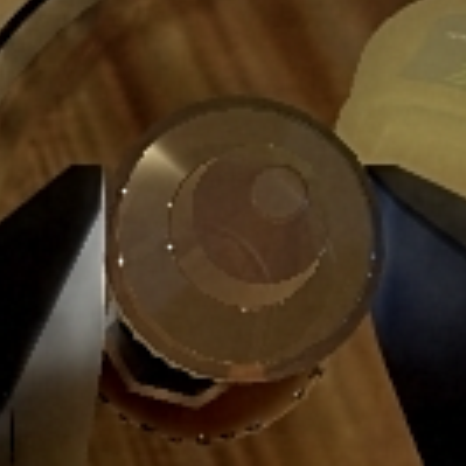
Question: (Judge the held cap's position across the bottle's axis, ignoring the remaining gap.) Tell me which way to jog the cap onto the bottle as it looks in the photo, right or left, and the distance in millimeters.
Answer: Left, 7.2 millimeters

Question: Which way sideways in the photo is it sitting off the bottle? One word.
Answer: right

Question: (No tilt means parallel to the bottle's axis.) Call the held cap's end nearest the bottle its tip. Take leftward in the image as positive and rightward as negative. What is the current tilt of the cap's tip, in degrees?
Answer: 8°

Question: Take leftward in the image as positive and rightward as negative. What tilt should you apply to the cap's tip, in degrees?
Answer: -8°

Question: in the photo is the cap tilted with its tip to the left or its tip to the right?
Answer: left

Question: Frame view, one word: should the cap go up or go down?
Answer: down

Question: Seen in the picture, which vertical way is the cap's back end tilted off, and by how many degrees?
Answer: Up, 8°

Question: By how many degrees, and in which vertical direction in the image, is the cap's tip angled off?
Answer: 8° down

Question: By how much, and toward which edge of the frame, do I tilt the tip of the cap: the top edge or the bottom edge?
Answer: 8° toward the top edge
